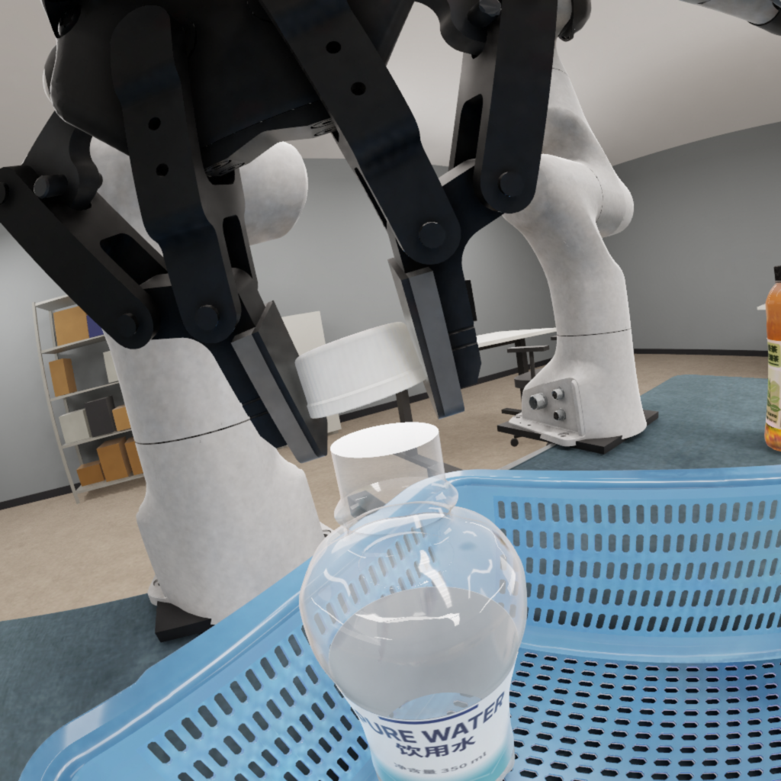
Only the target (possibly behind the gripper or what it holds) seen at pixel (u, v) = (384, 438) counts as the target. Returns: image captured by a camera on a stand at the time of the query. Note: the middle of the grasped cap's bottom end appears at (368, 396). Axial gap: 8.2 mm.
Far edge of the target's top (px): (381, 425)
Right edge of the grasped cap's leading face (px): (426, 376)
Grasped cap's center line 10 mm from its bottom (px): (355, 358)
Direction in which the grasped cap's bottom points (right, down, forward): [0.32, 0.94, 0.10]
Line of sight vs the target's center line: 74°
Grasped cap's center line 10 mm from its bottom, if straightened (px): (361, 357)
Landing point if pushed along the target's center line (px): (374, 428)
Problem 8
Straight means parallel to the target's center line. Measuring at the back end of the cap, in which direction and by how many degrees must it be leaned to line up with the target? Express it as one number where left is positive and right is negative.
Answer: -9°
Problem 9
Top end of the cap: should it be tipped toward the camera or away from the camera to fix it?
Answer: toward
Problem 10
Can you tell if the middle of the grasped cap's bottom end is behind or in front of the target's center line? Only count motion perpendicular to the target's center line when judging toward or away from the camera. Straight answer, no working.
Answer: Behind
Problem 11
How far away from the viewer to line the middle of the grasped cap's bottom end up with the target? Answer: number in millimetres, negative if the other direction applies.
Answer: -10.4
